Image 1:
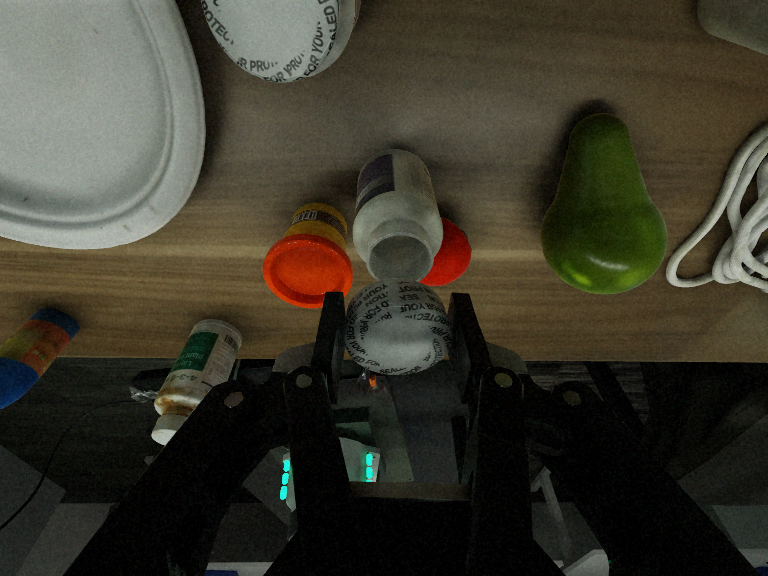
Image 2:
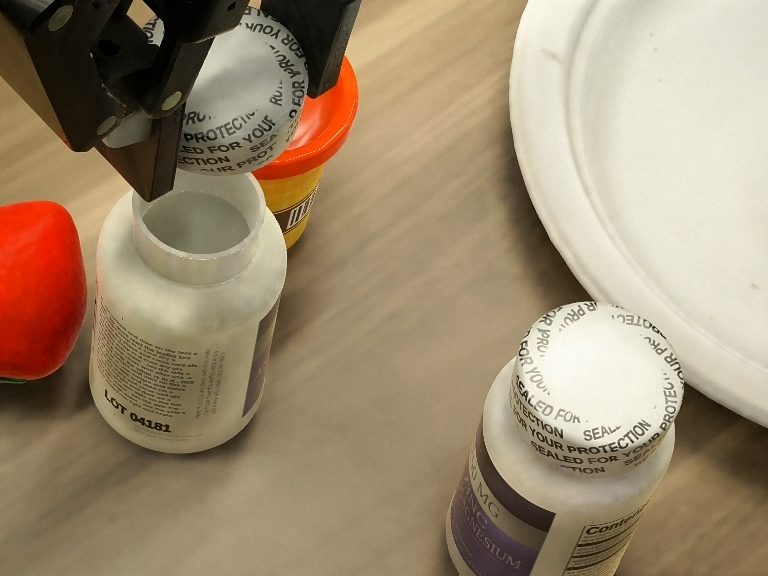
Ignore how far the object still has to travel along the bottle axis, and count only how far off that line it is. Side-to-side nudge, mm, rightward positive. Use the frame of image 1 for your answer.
3.5 mm

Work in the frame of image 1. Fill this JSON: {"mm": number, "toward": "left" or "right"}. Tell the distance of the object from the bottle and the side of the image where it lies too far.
{"mm": 3.5, "toward": "left"}

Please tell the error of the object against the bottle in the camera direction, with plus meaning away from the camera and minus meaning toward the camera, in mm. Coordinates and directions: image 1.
+2.0 mm

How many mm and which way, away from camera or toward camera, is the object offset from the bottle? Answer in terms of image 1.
2.0 mm away from the camera.

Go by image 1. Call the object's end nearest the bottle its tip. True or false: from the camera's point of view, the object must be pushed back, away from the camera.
False
